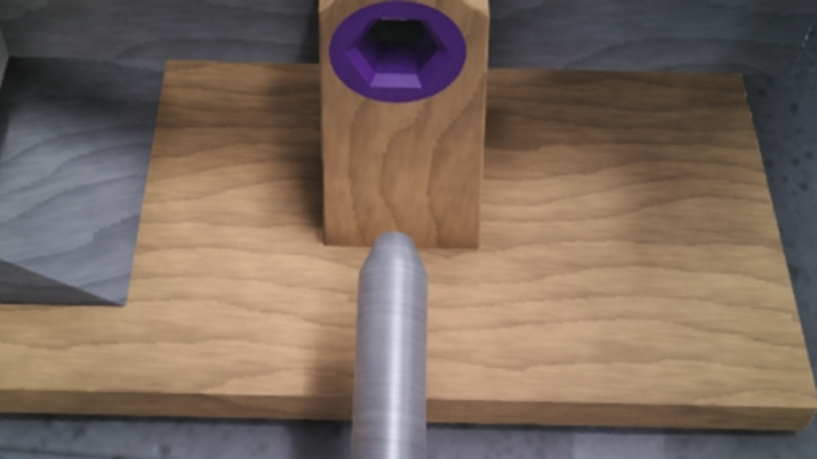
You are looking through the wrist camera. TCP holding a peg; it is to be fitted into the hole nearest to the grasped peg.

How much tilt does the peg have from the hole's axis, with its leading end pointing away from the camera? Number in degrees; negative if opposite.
-10

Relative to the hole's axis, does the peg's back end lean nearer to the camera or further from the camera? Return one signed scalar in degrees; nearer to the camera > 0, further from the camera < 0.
-10

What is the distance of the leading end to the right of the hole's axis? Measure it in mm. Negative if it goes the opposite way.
0

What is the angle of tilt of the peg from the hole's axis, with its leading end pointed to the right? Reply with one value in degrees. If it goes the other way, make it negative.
1

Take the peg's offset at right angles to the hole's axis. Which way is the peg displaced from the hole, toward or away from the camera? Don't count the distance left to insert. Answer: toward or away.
away
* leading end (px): [394, 238]
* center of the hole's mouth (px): [397, 52]
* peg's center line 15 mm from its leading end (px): [390, 357]
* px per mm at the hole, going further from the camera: 6.0
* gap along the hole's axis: 24 mm
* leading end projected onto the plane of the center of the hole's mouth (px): [395, 90]
